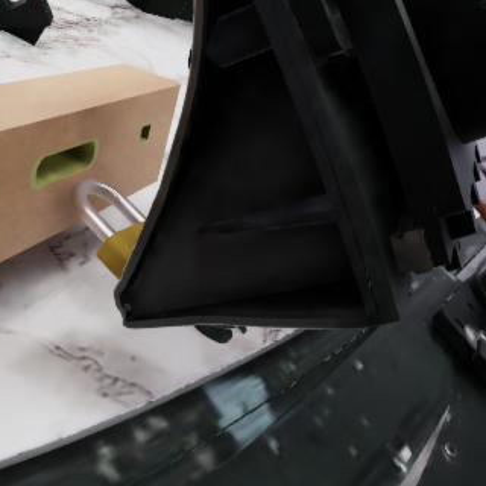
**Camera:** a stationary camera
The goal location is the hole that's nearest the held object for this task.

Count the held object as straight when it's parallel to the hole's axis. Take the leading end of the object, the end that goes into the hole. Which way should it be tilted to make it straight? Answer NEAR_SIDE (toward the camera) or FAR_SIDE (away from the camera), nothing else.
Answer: FAR_SIDE

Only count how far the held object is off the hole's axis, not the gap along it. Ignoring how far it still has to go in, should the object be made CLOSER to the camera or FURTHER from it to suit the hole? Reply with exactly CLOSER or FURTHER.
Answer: CLOSER
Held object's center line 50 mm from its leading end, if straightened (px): (214, 244)
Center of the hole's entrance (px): (67, 162)

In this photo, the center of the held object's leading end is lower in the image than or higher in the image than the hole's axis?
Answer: Lower

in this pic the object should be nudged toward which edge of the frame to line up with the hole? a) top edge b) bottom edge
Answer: a
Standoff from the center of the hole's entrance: 0 mm
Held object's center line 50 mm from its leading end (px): (187, 291)

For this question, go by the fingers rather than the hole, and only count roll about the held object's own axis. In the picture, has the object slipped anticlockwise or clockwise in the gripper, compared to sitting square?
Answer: clockwise

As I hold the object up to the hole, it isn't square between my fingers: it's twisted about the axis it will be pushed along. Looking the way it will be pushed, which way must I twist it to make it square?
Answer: Counterclockwise

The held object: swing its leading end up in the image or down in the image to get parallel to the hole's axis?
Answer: Down

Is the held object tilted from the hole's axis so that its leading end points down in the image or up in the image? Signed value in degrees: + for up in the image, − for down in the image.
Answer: 19.5
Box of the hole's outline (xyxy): [35, 141, 94, 185]

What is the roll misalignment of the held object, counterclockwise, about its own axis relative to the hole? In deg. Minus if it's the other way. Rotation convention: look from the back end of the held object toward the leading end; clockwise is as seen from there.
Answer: -7.4

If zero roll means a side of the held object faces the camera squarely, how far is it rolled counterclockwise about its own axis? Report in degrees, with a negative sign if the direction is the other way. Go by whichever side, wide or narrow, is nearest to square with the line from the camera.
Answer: 30.2
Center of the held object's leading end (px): (79, 181)
